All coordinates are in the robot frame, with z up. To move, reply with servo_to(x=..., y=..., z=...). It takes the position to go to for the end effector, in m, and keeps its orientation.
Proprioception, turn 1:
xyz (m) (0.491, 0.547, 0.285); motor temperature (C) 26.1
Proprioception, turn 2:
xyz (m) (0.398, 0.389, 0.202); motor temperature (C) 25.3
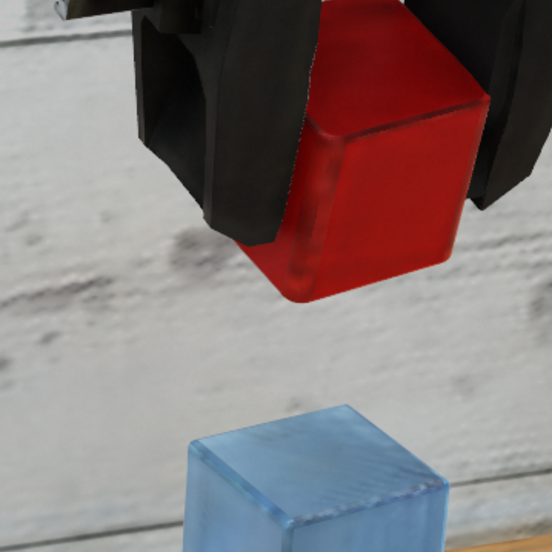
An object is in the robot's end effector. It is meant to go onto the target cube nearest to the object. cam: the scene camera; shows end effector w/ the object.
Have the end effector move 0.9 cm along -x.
servo_to(x=0.389, y=0.389, z=0.202)

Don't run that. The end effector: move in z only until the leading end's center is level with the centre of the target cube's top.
servo_to(x=0.398, y=0.389, z=0.166)

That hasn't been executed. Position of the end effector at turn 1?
(0.491, 0.547, 0.285)
